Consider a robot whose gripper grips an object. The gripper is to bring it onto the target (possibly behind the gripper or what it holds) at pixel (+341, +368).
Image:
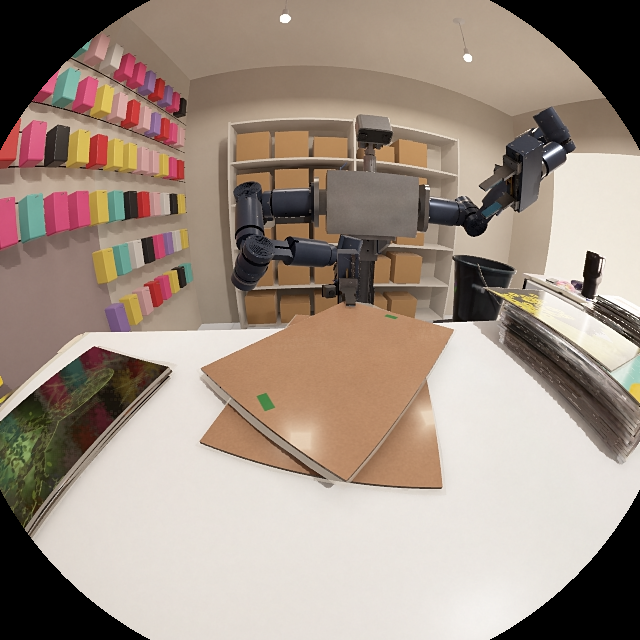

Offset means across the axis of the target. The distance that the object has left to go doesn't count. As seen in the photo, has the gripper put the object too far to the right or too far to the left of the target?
It has put it too far to the right.
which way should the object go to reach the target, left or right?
left
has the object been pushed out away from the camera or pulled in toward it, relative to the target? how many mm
pushed out away from the camera, 24.7 mm
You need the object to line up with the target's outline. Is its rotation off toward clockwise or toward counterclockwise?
It's off toward clockwise.
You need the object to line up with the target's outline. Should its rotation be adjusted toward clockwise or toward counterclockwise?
It should be adjusted toward counterclockwise.
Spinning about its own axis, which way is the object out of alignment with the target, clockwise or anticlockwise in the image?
It's out clockwise.
